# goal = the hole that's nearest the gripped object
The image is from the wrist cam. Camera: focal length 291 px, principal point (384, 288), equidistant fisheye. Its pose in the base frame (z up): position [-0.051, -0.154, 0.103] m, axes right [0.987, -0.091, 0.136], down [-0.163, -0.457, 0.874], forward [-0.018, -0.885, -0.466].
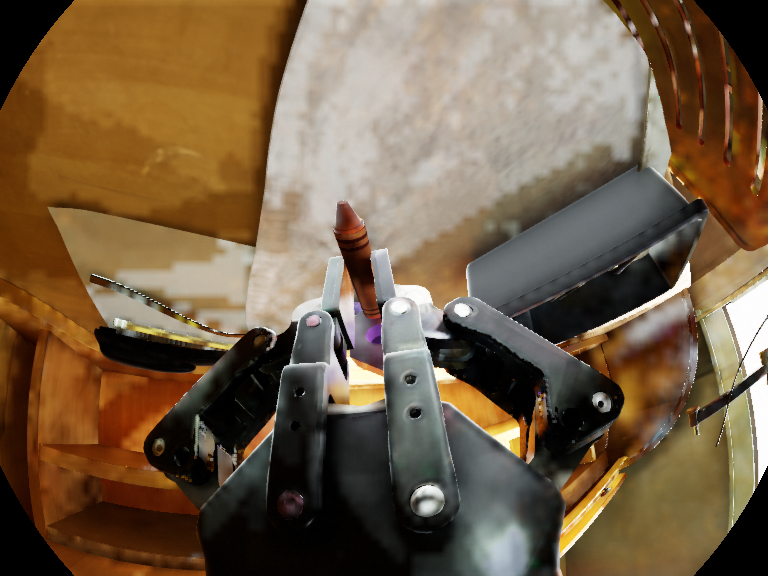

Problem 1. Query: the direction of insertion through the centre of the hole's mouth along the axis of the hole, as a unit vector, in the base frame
[0.00, -1.00, 0.00]
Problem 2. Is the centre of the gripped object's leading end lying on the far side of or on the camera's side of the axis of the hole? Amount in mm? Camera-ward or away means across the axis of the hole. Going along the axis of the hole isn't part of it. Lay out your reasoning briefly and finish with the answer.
Leading end at (374, 313), hole at (381, 333)
Gap along the axis ≈ 1.8 mm
Pushed straight in, it lands at (375, 314)
Its miss has a component of 19.9 px away from the camera
Scale that way ≈ 1.61 px/mm
Offset = 19.9 / 1.61 = 12.4 mm
Answer: far side, 12.4 mm
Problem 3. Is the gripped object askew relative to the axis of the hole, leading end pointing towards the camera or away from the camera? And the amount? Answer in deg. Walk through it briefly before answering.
Leading end at (374, 313)
50 mm back along its center line: (359, 261)
If it were straight, that would be at (360, 269)
The difference has a component of 7.8 px away from the camera
At about 1.94 px/mm, that's 7.8 / 1.94 = 4.0 mm
Its back end leans asin(4.0 / 50) = 5° that way, so its leading end points towards the camera
Answer: towards, 5°
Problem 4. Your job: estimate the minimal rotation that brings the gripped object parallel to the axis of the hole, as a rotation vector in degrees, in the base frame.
[5, 0, 0]
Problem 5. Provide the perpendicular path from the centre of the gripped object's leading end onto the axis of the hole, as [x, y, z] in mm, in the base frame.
[1.9, 0.0, 12.2]
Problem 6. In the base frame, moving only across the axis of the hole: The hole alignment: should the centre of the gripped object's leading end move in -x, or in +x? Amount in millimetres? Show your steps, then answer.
Move right ≈ -0.1 mm, along [0.99, 0.00, -0.16]
Move away from the camera ≈ -12.3 mm, along [-0.16, 0.00, -0.99]
x: -0.1 × 0.99 + -12.3 × -0.16 = 1.9 mm
Answer: +x, 1.9 mm
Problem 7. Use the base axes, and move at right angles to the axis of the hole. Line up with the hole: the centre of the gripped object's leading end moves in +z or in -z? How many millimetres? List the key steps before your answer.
Move right ≈ -0.1 mm, along [0.99, 0.00, -0.16]
Move away from the camera ≈ -12.3 mm, along [-0.16, 0.00, -0.99]
z: -0.1 × -0.16 + -12.3 × -0.99 = 12.2 mm
Answer: +z, 12.2 mm
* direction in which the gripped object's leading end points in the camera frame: [0.11, 0.53, 0.84]
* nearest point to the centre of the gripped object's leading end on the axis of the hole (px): (380, 332)
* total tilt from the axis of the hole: 5°
